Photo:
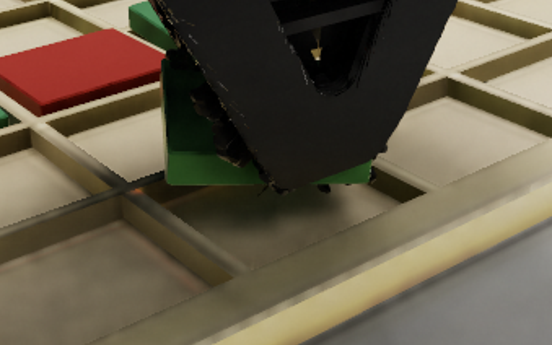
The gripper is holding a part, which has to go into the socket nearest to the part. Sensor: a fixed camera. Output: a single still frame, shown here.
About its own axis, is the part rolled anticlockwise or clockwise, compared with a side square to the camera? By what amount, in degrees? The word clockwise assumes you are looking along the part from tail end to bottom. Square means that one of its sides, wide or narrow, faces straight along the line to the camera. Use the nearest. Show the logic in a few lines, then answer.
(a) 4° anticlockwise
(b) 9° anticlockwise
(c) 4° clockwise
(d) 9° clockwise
Across its bottom, its midline runs from (162, 132) to (351, 132)
Square to the camera, that would run from (163, 124) to (352, 140)
So it's rolled about 9° anticlockwise
Final answer: b

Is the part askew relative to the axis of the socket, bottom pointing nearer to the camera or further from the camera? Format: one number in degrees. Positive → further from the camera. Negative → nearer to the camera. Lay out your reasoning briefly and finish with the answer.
If it were straight, the part would be seen about 65° from end-on
It's seen about 59° from end-on
Its tail end leans 65 - 59 = 6° nearer to the camera, so its bottom points further from the camera
Final answer: 6

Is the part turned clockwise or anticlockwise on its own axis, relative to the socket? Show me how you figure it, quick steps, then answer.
Across its bottom, its midline runs from (162, 132) to (351, 132)
Matched to the socket, that would run from (175, 156) to (332, 111)
So it's rolled about 28° clockwise
Final answer: clockwise

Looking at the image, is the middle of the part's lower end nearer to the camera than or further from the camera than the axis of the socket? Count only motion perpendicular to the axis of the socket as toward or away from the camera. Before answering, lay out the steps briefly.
Bottom at (258, 132), socket at (280, 190)
Gap along the axis ≈ 5.6 mm
Pushed straight in, it lands at (261, 169)
Its miss has a component of 23.2 px further from the camera
Scale that way ≈ 3.43 px/mm
Offset = 23.2 / 3.43 = 6.8 mm
Final answer: further

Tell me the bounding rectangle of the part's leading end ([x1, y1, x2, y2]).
[159, 85, 370, 186]
